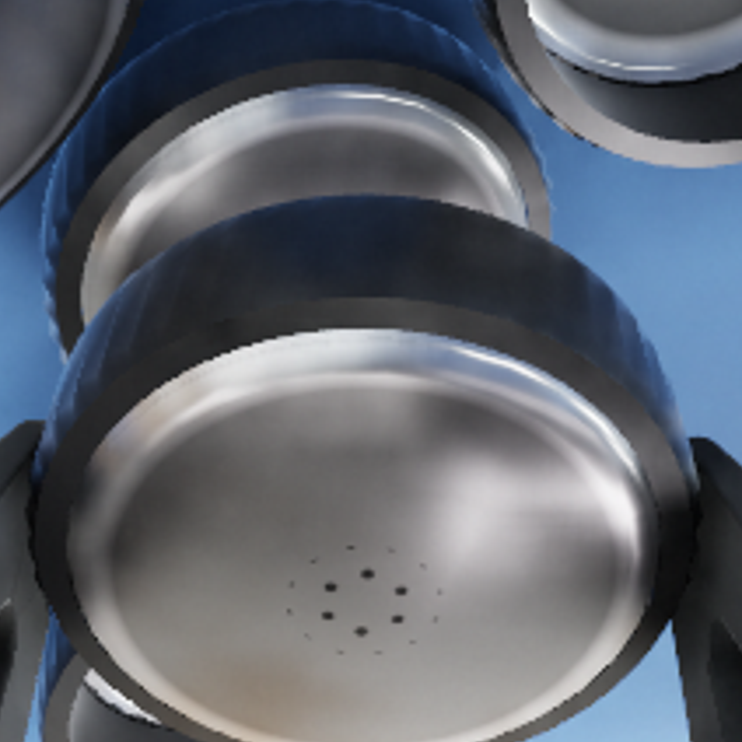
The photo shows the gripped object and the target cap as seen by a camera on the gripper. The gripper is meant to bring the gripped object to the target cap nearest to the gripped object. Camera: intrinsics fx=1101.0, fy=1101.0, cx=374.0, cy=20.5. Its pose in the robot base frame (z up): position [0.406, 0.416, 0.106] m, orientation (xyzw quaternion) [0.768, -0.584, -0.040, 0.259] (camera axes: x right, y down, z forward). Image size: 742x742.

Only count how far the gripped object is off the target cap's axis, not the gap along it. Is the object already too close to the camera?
No
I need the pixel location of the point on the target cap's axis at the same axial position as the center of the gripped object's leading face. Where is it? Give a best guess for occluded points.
(359, 425)
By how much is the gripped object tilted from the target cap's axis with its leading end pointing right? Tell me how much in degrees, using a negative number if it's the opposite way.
13
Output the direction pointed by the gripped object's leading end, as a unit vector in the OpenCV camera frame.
[-0.01, -0.40, 0.92]
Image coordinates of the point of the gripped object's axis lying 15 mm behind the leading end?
(364, 588)
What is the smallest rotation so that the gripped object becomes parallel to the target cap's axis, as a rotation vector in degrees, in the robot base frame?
[14, 1, 0]
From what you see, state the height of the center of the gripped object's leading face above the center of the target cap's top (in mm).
17.2 mm
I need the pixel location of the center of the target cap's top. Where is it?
(322, 301)
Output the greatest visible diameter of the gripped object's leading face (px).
613 px
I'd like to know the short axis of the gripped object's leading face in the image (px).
465 px
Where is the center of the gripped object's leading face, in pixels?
(364, 448)
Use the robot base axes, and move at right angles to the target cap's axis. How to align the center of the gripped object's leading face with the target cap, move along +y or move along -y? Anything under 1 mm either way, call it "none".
+y
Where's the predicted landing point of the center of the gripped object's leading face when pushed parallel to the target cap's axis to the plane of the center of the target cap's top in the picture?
(327, 323)
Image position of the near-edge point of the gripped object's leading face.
(296, 193)
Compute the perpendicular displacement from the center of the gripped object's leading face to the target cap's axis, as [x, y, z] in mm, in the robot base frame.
[2.8, 1.5, 0.0]
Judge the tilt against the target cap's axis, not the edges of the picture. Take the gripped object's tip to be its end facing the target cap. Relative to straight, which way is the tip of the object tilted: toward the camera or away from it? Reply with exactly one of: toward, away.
away
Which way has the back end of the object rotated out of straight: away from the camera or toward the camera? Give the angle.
Toward the camera, 6°
